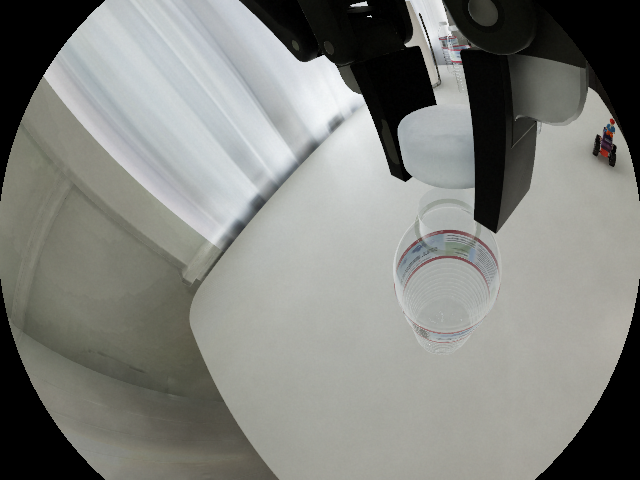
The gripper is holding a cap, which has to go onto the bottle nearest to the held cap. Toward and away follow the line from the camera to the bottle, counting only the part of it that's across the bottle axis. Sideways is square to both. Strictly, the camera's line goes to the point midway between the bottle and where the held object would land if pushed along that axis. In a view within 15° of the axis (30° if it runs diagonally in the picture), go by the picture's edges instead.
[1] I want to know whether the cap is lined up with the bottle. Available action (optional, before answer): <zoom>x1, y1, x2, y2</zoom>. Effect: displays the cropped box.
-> <zoom>350, 100, 540, 290</zoom>
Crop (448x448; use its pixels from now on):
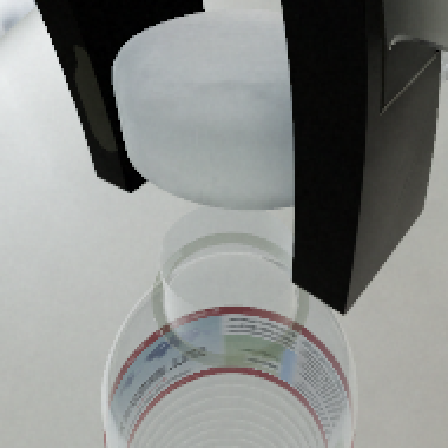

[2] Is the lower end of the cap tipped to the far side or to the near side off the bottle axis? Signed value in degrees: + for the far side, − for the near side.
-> -6

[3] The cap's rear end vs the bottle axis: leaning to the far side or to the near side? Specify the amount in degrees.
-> Far side, 6 degrees

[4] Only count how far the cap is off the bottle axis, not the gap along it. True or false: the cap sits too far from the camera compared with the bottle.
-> False

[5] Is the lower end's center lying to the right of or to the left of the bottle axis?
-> Right

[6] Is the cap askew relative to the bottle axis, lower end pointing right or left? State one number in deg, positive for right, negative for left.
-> -2
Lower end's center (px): x=243, y=137
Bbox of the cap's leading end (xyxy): [127, 85, 361, 213]
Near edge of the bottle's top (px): x=228, y=314
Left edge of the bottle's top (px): x=157, y=254
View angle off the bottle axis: 41 degrees
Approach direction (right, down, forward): [0.46, 0.55, 0.69]
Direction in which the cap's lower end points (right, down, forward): [0.40, 0.63, 0.66]
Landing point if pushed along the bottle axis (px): x=251, y=270
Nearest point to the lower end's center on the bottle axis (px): x=213, y=122
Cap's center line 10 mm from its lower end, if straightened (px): x=233, y=62
